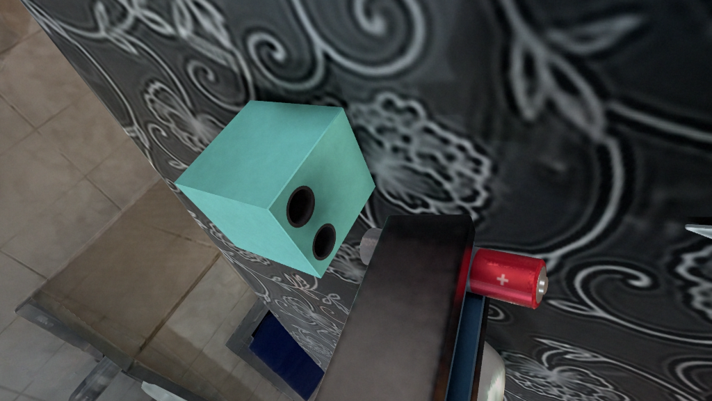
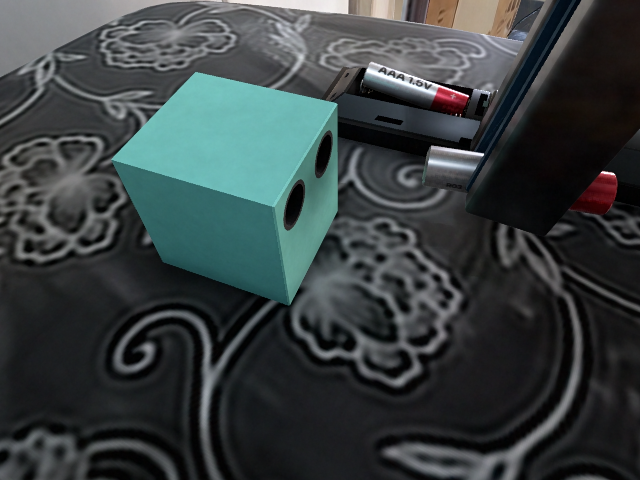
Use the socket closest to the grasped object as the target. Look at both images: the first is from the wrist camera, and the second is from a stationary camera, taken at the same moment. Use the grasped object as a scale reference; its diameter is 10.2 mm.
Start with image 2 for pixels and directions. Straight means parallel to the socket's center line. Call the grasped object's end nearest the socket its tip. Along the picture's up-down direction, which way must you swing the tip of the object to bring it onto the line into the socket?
Upward
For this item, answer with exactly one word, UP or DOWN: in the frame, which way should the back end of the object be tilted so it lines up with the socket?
DOWN
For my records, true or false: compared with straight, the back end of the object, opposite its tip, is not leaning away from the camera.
False
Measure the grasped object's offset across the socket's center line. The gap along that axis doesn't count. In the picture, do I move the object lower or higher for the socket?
Move it lower in the picture.
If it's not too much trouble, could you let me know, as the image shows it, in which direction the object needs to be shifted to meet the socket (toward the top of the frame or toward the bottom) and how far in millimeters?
Toward the bottom of the frame, 3.6 mm
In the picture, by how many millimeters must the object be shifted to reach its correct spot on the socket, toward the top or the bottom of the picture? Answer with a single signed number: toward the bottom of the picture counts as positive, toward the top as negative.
+3.6 mm
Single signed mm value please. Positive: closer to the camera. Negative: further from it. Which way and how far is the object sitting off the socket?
4.8
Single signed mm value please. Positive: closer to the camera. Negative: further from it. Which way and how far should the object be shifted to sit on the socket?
-4.8
